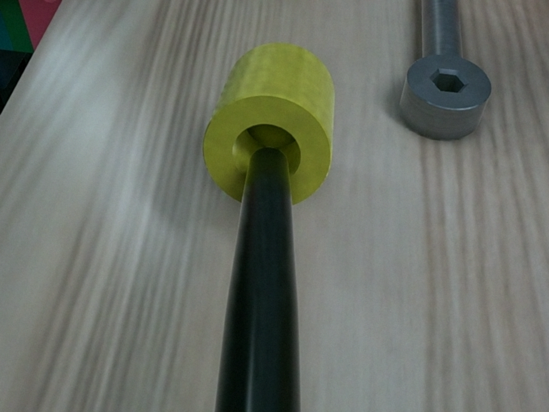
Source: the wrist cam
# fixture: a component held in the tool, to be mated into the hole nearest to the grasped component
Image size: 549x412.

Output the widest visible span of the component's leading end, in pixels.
37 px
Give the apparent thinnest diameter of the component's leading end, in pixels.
31 px
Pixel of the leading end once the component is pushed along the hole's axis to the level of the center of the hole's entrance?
[268, 157]
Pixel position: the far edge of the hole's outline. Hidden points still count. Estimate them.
[260, 184]
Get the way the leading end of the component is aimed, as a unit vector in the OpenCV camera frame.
[0.02, -0.59, 0.81]
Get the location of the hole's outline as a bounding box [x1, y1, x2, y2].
[232, 124, 300, 184]
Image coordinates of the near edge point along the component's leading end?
[272, 143]
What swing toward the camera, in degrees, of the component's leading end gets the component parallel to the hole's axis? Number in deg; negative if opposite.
-3
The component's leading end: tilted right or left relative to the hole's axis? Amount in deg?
left, 5°
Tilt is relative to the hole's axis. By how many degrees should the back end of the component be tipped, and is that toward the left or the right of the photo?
5°, toward the left.
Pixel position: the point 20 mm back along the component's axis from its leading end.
[266, 217]
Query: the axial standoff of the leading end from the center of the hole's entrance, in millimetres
0.4 mm
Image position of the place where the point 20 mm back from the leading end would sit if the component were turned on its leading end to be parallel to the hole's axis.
[257, 211]
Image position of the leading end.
[268, 158]
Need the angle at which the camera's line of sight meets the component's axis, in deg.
32°
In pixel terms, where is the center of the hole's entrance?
[266, 155]
